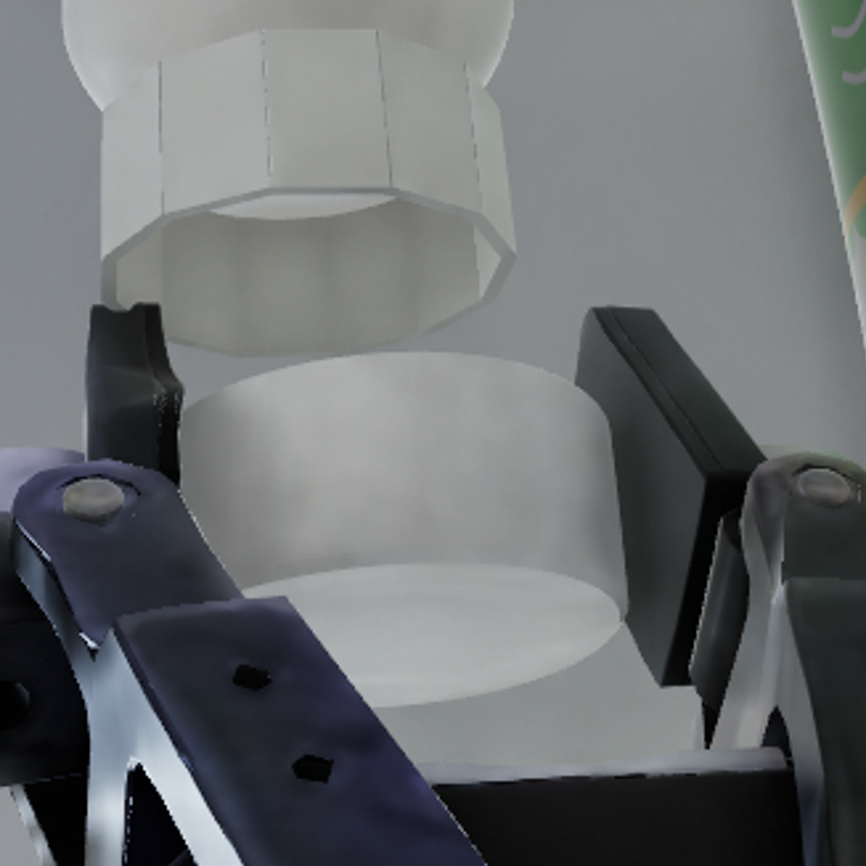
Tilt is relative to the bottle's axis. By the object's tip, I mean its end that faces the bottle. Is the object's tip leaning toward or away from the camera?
It's leaning away from the camera.

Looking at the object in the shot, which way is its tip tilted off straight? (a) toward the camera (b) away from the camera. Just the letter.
b

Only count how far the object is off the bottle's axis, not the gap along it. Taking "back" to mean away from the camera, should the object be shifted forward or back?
forward

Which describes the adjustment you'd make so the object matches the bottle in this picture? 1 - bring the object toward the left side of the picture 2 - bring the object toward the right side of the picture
1
